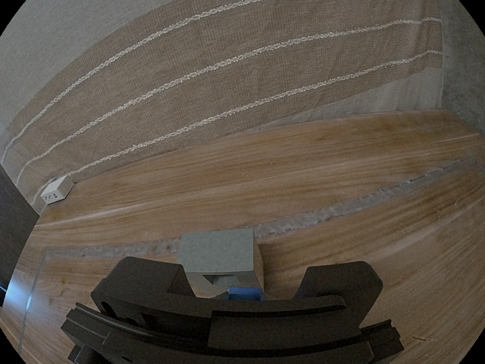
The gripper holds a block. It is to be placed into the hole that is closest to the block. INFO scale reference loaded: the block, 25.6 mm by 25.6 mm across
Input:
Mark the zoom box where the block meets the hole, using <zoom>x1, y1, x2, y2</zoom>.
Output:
<zoom>150, 180, 290, 320</zoom>
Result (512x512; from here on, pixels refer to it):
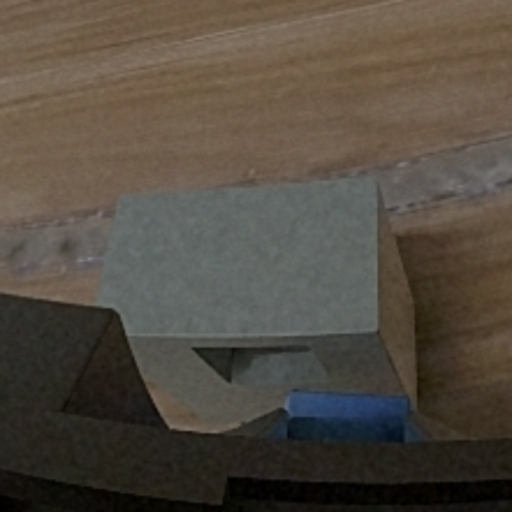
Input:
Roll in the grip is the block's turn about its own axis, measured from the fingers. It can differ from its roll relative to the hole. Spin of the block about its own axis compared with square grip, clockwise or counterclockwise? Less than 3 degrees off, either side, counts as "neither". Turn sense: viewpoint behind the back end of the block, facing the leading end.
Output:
clockwise
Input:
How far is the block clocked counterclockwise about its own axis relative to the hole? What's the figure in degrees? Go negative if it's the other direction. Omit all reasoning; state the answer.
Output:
-20
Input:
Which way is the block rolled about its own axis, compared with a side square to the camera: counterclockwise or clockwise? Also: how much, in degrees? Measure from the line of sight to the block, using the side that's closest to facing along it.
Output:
8 degrees clockwise
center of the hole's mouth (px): [264, 366]
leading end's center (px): [341, 406]
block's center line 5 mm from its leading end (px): [341, 427]
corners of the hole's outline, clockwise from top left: [189, 346], [307, 345], [334, 382], [228, 383]
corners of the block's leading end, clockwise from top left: [289, 388], [410, 395], [385, 420], [280, 414]
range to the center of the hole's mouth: 17.3 cm
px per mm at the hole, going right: 4.3
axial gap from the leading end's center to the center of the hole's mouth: 9 mm
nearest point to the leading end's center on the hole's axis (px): [262, 403]
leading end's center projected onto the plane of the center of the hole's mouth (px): [342, 369]
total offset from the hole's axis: 18 mm
